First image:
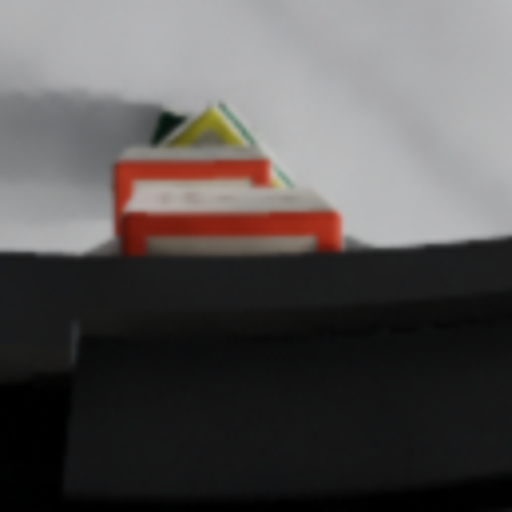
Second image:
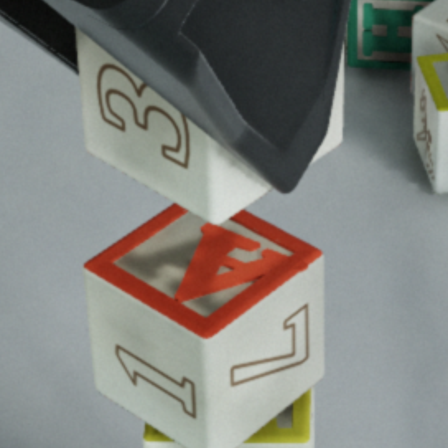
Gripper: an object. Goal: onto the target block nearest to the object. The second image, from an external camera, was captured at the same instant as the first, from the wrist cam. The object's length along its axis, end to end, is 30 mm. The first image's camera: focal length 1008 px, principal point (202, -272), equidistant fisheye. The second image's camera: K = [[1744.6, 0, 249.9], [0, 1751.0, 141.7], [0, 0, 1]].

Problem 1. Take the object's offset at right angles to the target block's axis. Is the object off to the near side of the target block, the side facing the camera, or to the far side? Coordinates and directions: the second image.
near
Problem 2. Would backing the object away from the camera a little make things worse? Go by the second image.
No
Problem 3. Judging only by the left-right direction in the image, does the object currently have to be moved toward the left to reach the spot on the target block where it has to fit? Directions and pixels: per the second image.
Yes
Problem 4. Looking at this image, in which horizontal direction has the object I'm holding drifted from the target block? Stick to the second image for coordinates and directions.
To the right.
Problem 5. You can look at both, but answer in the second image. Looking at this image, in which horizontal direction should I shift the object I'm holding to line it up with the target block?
To the left.
